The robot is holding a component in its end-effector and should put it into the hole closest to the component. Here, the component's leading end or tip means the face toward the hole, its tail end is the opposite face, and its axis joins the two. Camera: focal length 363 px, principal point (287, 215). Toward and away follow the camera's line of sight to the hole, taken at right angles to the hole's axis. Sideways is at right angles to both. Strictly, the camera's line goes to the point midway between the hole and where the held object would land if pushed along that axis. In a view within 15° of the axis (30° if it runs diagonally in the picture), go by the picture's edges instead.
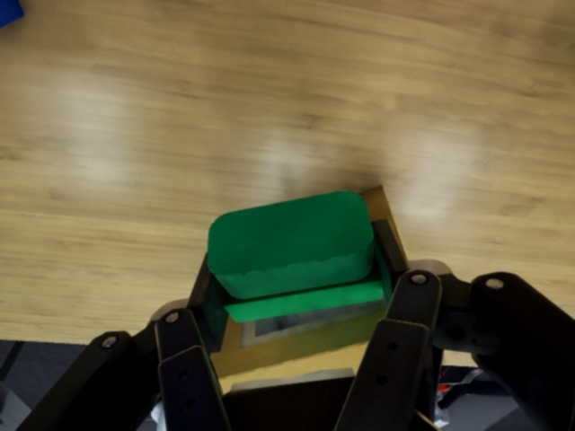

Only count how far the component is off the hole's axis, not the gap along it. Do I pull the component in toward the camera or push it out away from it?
Push it out away from the camera, 1.5 mm.
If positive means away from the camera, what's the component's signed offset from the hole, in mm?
-1.5 mm
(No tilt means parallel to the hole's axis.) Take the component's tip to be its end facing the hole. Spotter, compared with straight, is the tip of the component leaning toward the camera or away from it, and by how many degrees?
Away from the camera, 17.7°
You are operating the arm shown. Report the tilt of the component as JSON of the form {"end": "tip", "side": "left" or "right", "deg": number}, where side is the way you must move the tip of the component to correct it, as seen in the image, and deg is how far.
{"end": "tip", "side": "right", "deg": 8.0}
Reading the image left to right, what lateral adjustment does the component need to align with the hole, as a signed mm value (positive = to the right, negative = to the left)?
+1.1 mm
